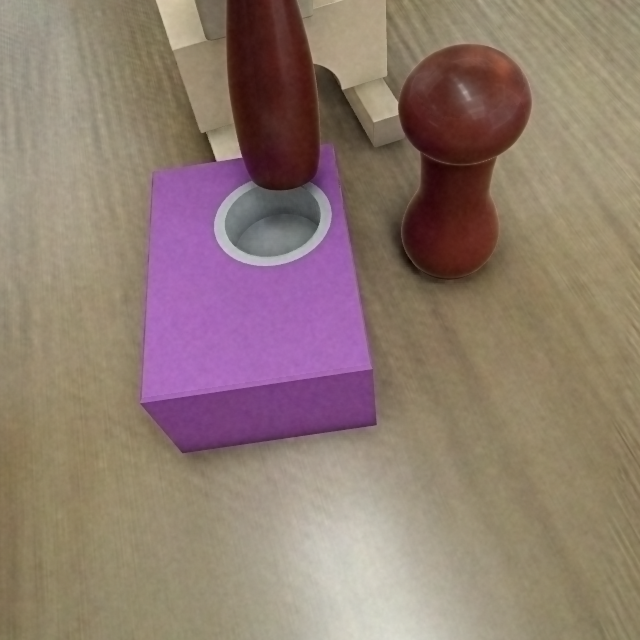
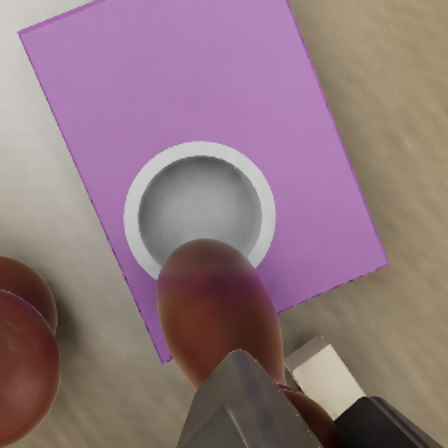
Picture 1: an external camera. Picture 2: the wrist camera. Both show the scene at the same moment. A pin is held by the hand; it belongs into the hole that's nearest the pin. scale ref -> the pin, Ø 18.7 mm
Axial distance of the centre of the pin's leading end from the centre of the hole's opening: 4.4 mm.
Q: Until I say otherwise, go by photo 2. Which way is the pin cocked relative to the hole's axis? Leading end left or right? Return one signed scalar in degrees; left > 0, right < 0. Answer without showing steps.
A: 1
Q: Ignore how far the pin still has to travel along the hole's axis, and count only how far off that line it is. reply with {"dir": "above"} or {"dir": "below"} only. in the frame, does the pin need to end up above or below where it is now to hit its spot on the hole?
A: {"dir": "above"}
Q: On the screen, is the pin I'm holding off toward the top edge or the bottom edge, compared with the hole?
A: bottom
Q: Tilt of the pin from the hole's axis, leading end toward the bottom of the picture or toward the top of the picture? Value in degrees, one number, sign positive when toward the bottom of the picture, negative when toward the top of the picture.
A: -11
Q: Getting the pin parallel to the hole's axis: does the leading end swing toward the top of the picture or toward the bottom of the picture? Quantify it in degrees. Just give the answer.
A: down, 11 degrees
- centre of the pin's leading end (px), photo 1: (283, 171)
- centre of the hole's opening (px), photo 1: (272, 218)
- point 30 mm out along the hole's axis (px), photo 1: (245, 114)
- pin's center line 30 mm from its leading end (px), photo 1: (267, 43)
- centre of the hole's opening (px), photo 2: (200, 218)
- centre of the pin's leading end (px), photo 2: (203, 280)
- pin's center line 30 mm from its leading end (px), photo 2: (230, 349)
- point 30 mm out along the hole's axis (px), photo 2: (223, 239)
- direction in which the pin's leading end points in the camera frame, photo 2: [-0.19, -0.33, 0.92]
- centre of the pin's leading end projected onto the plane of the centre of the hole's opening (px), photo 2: (200, 276)
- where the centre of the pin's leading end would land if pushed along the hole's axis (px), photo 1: (286, 185)
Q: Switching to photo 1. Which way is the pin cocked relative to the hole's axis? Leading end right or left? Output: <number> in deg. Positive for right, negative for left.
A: -4
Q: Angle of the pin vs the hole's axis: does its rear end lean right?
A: yes
